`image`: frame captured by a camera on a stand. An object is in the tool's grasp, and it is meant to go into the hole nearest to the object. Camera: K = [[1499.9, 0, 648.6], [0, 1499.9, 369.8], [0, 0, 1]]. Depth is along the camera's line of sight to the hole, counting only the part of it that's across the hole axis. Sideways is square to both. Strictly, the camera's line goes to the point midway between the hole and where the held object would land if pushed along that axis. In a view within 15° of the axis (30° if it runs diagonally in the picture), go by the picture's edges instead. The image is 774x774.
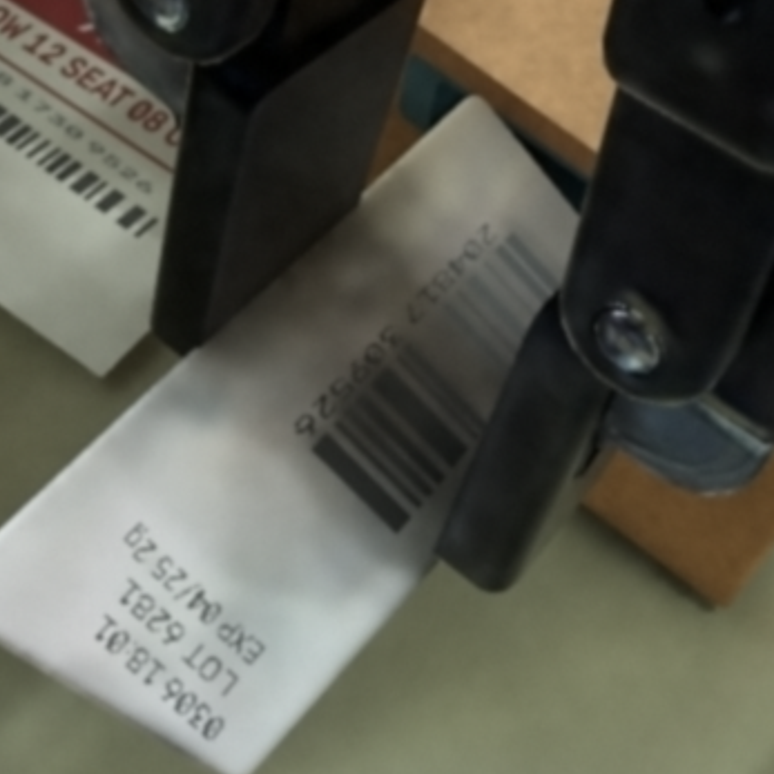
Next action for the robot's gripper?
Turn the object 24 degrees anticlockwise, as seen from its rear end. Then guide it straight in.
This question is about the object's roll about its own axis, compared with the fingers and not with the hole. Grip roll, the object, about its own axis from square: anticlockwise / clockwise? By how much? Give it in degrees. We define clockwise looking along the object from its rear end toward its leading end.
Clockwise, 21 degrees
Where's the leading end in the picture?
(566, 206)
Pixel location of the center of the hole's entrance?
(565, 199)
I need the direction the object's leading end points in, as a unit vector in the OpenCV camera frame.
[0.53, -0.61, 0.59]
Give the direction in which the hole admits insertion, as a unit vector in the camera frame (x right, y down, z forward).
[0.54, -0.61, 0.58]
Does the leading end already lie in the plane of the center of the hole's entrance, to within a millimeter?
Yes
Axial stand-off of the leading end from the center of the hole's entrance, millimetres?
0.8 mm
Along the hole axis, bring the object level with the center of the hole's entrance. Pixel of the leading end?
(570, 202)
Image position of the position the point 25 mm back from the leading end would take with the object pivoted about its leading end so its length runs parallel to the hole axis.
(417, 347)
